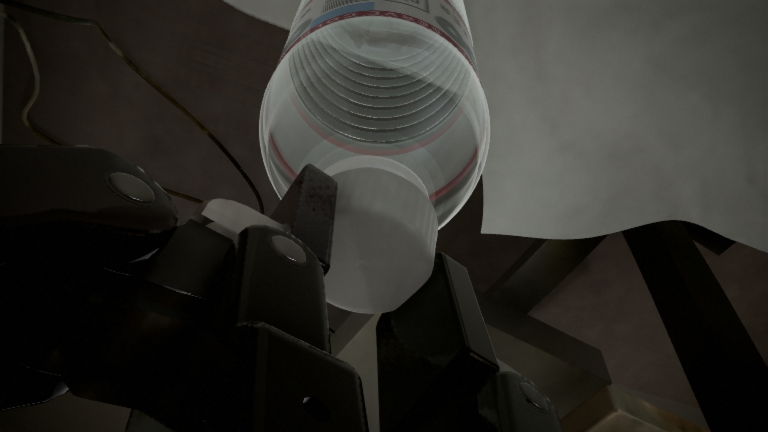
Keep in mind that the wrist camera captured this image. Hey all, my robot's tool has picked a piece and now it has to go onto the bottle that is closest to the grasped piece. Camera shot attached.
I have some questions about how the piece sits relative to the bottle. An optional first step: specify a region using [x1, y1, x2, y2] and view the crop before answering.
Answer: [270, 40, 560, 330]
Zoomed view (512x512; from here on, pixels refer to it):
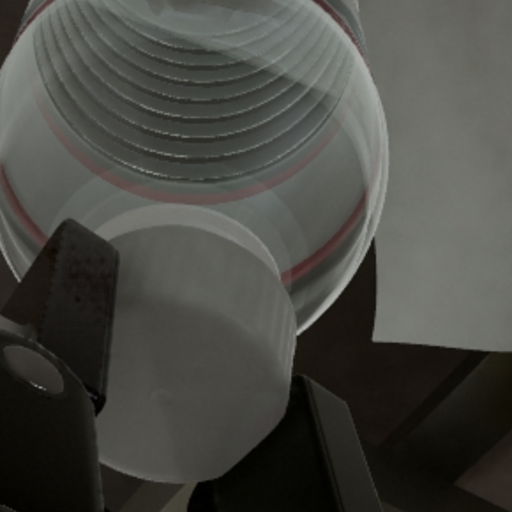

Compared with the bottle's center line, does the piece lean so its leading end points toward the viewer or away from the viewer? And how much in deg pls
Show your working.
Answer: Leading end at (178, 327)
10 mm back along its center line: (165, 381)
If it were straight, that would be at (174, 382)
The difference has a component of 0.2 px toward the viewer
At about 6.98 px/mm, that's 0.2 / 6.98 = 0.0 mm
Its back end leans asin(0.0 / 10) = 0° that way
=> 0°

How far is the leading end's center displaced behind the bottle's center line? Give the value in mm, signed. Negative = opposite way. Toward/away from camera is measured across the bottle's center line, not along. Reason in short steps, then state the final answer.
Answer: Leading end at (178, 327), bottle at (174, 300)
Gap along the axis ≈ 16.6 mm
Pushed straight on, it lands at (184, 248)
Its miss has a component of 52.9 px toward the viewer
Scale that way ≈ 6.26 px/mm
Offset = 52.9 / 6.26 = 8.5 mm
=> -8.5

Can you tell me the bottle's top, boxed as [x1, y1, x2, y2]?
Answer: [67, 208, 281, 382]

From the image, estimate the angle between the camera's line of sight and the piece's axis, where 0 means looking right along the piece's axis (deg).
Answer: 38°

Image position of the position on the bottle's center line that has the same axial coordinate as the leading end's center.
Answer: (168, 381)

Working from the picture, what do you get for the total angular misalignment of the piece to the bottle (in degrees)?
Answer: 6°
